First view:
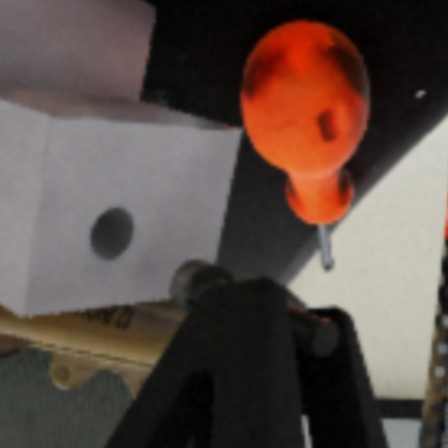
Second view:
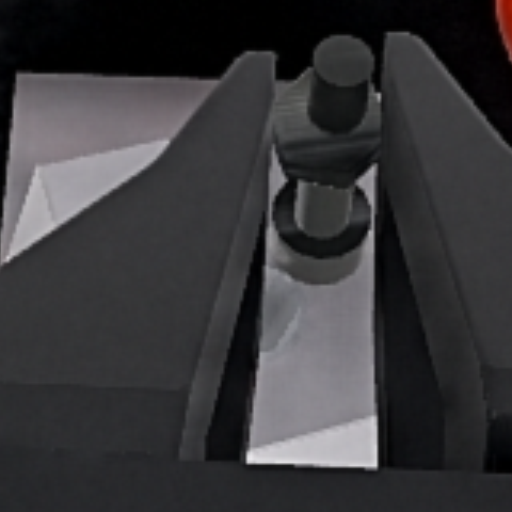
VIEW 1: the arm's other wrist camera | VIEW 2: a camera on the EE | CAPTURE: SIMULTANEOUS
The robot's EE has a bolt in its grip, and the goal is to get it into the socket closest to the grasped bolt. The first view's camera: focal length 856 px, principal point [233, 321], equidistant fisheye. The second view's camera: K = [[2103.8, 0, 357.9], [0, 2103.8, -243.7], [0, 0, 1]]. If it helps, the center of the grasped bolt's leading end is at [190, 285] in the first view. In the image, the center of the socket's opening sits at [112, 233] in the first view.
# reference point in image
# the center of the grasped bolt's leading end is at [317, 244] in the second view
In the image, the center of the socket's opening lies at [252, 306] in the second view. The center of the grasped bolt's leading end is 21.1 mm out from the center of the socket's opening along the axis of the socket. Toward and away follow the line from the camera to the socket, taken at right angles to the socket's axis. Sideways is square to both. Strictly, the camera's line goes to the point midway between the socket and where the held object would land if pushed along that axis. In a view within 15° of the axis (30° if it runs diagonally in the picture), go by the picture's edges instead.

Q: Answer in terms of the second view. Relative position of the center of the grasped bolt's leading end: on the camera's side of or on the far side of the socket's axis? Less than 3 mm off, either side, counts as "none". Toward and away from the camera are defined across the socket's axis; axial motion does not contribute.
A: none
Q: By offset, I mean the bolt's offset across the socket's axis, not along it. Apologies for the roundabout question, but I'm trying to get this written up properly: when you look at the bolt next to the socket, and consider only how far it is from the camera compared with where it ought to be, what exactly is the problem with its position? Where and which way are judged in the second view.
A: It's too close to the camera
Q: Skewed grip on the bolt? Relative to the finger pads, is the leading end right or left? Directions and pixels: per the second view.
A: left
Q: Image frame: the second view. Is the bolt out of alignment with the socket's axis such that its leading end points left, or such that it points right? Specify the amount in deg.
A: right, 11°
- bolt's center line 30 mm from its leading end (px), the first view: [312, 333]
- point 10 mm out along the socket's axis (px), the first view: [147, 250]
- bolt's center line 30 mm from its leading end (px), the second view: [340, 77]
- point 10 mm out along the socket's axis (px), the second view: [274, 267]
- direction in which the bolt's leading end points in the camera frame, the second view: [-0.08, 0.66, 0.75]
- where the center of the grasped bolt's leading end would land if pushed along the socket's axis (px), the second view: [268, 330]
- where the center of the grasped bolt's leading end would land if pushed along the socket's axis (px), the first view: [113, 248]
